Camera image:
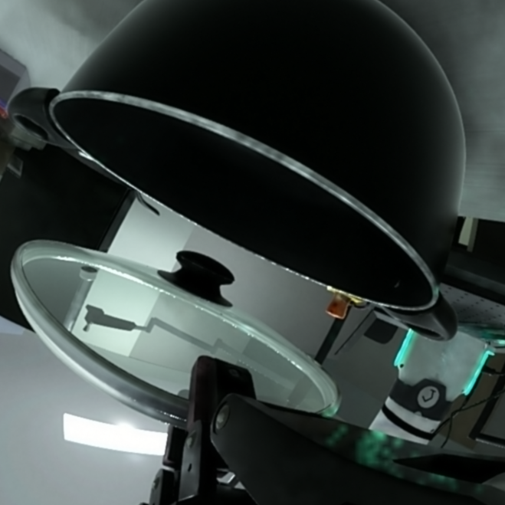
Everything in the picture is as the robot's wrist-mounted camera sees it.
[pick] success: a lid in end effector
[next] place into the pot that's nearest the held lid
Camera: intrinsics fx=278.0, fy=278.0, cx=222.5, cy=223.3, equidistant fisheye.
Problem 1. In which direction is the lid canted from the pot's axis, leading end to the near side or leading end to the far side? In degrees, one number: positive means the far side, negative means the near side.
0
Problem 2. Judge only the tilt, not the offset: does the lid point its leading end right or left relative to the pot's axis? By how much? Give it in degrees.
Left, 2°
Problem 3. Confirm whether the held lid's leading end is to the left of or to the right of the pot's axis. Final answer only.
Left
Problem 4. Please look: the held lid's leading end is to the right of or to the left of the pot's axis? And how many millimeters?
Left, 3.0 mm
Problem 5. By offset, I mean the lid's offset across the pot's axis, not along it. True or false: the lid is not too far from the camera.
False
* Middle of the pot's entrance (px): (231, 225)
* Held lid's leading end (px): (209, 257)
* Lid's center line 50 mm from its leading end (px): (181, 317)
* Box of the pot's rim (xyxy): [53, 97, 431, 307]
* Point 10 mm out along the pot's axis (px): (223, 240)
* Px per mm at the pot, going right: 1.6
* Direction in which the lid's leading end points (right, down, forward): [0.42, -0.90, 0.13]
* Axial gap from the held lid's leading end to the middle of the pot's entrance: 23.4 mm
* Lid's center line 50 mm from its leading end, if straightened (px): (178, 316)
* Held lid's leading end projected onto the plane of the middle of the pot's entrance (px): (224, 228)
